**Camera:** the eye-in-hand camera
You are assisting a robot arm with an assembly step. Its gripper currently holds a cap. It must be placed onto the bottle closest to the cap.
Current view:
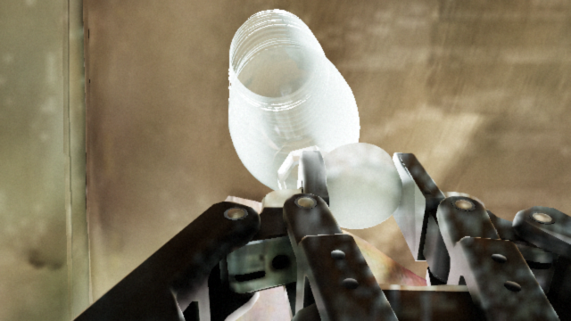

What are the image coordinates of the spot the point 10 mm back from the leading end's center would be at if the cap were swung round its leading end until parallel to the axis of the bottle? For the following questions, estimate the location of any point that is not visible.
[361, 192]

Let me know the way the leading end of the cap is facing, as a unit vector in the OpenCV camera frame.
[-0.03, -0.53, 0.85]

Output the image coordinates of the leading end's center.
[354, 177]

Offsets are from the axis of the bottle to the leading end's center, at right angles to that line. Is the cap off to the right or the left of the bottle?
It's off to the right.

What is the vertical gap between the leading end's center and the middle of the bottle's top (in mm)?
6 mm

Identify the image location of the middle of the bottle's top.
[312, 184]

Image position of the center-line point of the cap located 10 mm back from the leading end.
[359, 194]

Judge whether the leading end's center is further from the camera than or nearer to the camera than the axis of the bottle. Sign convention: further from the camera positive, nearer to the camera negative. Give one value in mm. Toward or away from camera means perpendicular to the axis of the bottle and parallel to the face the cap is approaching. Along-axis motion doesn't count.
0

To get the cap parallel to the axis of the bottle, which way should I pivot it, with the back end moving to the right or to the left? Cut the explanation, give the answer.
right

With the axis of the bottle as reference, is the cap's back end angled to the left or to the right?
left

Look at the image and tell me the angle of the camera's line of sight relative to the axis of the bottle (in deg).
31°

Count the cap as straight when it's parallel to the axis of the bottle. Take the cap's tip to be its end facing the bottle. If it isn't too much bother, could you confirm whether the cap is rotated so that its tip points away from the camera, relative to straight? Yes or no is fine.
No
